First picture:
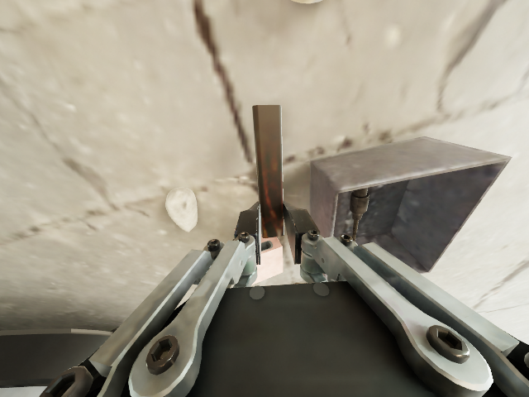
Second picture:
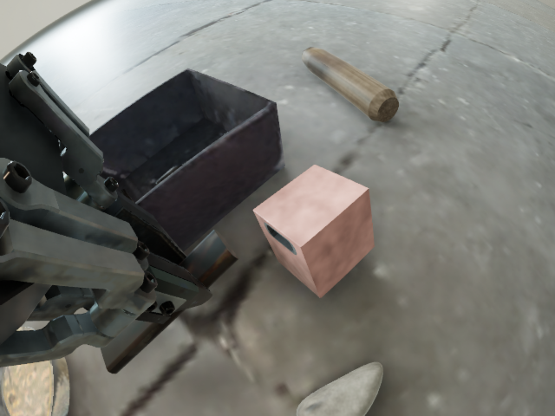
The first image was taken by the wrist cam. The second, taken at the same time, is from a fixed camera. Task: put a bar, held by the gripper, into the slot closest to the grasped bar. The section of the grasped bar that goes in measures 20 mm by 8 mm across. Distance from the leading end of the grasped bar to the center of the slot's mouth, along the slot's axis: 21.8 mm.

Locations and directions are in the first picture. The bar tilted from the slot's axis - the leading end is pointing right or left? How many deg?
2 deg left
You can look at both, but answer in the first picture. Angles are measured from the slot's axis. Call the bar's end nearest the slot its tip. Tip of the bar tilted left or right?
Left
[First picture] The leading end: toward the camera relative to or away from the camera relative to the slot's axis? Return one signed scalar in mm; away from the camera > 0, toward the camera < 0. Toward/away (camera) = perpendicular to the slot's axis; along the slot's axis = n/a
-5.6
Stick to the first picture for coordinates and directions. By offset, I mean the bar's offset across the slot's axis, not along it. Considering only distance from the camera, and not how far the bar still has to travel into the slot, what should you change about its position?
Move it farther from the camera
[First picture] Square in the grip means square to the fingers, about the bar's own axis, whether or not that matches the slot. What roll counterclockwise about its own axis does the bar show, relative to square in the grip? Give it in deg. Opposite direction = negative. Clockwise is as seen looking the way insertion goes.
8
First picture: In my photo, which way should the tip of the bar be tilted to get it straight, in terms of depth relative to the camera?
Away from the camera
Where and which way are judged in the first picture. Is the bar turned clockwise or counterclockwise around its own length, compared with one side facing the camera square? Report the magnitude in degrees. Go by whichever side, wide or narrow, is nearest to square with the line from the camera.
11 deg counterclockwise
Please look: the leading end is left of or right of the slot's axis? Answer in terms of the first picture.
Right
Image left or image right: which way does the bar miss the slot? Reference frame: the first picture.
Image right
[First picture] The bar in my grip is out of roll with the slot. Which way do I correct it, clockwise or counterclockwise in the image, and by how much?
Counterclockwise, by 10°.
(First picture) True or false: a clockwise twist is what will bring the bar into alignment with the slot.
False
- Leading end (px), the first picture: (272, 234)
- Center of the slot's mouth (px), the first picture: (260, 247)
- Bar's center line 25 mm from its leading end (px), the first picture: (271, 208)
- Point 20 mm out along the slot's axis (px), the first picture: (258, 233)
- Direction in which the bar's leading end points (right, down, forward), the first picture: [0.06, 0.95, 0.32]
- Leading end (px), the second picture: (226, 243)
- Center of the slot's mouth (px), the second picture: (279, 238)
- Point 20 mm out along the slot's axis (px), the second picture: (247, 264)
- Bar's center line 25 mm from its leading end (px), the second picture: (190, 278)
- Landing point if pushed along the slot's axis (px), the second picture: (262, 216)
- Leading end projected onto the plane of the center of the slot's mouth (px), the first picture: (273, 250)
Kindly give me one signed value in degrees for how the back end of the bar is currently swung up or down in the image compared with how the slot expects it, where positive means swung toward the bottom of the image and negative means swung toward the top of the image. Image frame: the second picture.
+6°
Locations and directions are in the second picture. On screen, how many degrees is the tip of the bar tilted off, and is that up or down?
6°, up
